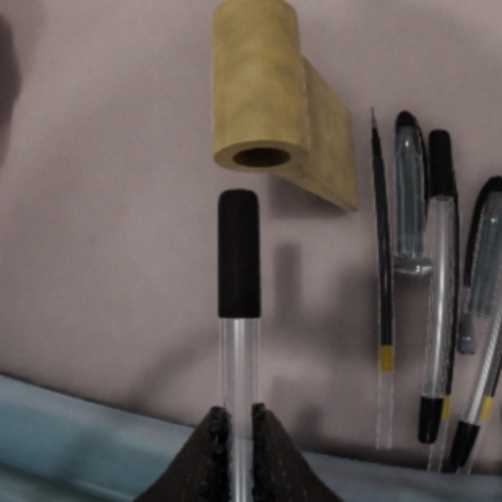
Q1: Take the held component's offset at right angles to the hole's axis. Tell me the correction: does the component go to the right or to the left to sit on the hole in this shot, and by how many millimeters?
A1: To the right, 5.8 millimeters
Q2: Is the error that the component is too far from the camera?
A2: No
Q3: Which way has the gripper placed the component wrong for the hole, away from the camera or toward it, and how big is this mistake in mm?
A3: Toward the camera, 2.8 mm.
